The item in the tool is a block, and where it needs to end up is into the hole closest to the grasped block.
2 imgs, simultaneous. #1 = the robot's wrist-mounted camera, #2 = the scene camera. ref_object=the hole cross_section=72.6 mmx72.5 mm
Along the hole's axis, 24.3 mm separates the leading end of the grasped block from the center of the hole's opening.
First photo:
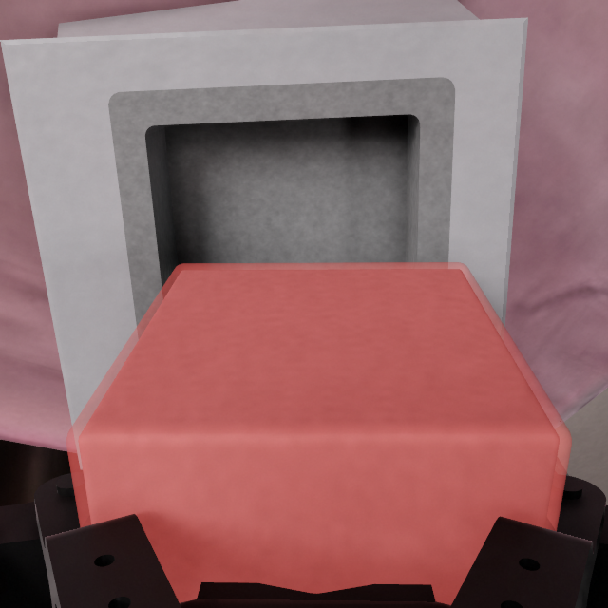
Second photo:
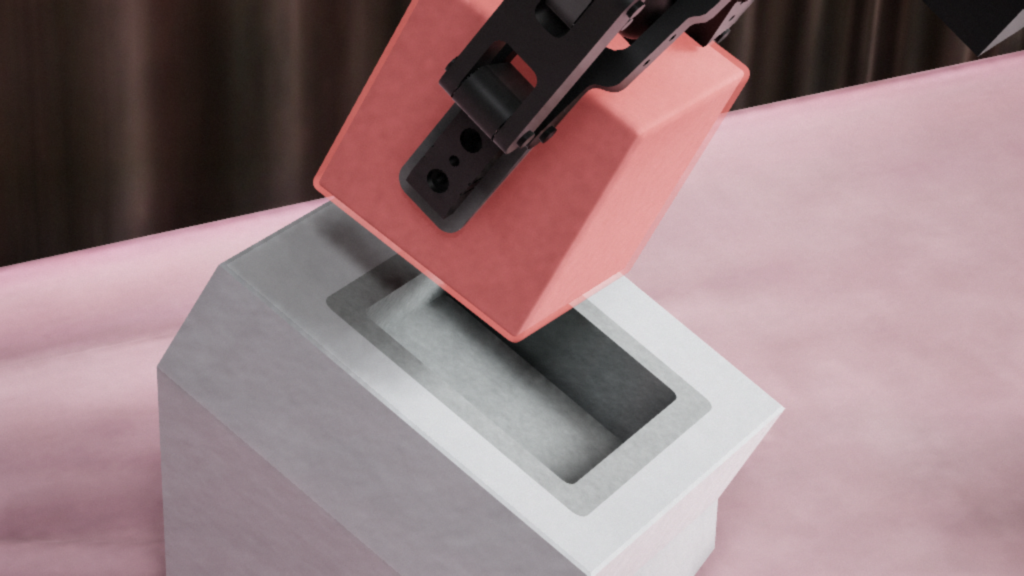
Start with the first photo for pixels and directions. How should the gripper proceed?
Swing the block's rear end 3° toward the camera, pivoting on its leading end. Shift the block 10.2 mm left and 28.7 mm toward the camera. Then push it straight in.

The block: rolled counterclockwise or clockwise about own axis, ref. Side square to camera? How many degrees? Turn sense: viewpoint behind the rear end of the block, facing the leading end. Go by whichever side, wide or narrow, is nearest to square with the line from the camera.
0°
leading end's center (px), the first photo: (319,389)
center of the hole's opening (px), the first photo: (286,254)
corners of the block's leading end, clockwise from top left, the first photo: (172,260), (468,260), (445,499), (195,496)
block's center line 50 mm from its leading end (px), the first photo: (318,527)
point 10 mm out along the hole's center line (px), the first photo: (285,264)
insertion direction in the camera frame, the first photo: [0.01, -0.34, 0.94]
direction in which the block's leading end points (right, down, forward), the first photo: [0.03, -0.39, 0.92]
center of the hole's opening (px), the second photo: (525,355)
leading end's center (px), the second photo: (473,230)
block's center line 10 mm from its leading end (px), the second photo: (489,202)
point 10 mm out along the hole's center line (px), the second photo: (543,328)
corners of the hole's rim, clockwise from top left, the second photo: (361,311), (483,233), (681,396), (570,486)
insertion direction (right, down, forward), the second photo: [-0.48, 0.72, 0.50]
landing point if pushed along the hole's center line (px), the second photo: (430,295)
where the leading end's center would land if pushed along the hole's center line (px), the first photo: (318,350)

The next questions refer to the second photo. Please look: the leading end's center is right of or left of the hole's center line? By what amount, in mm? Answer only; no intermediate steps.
left, 30.4 mm
